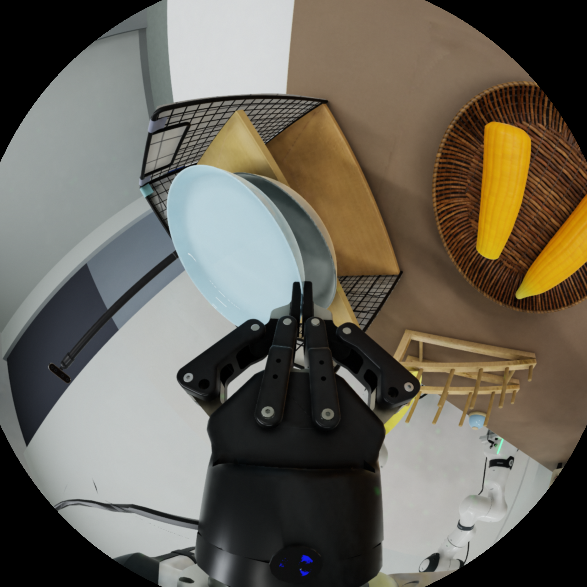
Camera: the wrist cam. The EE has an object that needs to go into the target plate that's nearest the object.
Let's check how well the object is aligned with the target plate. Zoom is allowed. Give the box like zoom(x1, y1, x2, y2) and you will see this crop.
zoom(160, 90, 450, 380)
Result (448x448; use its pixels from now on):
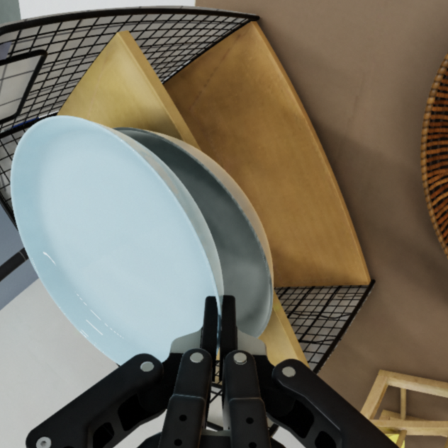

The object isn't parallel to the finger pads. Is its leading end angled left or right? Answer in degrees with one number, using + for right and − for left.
31

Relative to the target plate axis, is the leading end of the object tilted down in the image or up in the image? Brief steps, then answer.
Leading end at (117, 250)
20 mm back along its center line: (94, 265)
If it were straight, that would be at (94, 268)
The difference has a component of 1.9 px up in the image
At about 1.61 px/mm, that's 1.9 / 1.61 = 1.2 mm
Its rear end leans asin(1.2 / 20) = 3° that way, so its leading end points down in the image
Final answer: down

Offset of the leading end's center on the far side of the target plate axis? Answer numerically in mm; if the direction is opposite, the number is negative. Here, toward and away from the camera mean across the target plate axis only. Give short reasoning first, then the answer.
Leading end at (117, 250), target plate at (156, 252)
Gap along the axis ≈ 27.5 mm
Pushed straight in, it lands at (147, 228)
Its miss has a component of 7.2 px toward the camera
Scale that way ≈ 0.73 px/mm
Offset = 7.2 / 0.73 = 9.9 mm
Final answer: -9.9

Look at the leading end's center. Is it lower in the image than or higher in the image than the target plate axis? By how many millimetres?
higher, 17.5 mm

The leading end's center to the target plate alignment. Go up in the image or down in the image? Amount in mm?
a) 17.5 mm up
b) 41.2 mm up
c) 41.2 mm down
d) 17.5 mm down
d

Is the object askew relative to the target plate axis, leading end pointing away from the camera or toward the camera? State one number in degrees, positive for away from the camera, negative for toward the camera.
8

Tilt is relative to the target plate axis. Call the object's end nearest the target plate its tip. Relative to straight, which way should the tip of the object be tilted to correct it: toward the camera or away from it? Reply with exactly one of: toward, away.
toward
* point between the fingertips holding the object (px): (219, 311)
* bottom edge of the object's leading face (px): (188, 348)
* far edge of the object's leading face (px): (79, 284)
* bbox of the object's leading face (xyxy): [44, 127, 224, 349]
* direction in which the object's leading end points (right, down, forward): [0.56, -0.57, 0.60]
